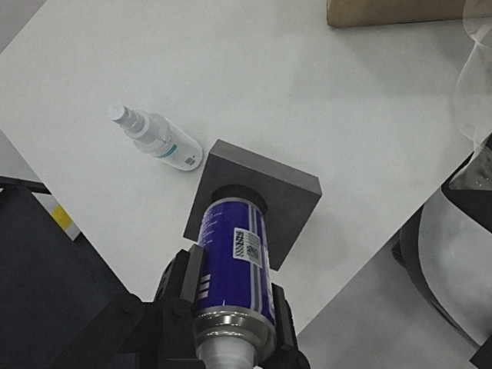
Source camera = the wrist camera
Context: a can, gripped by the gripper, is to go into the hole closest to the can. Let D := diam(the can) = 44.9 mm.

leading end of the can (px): [233, 222]
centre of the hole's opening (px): [236, 211]
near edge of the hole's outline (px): [244, 185]
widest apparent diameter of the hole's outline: 62 px
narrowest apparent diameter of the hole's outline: 52 px
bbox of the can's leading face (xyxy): [203, 196, 263, 245]
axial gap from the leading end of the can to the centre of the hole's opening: 17.9 mm
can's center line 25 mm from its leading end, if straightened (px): [227, 244]
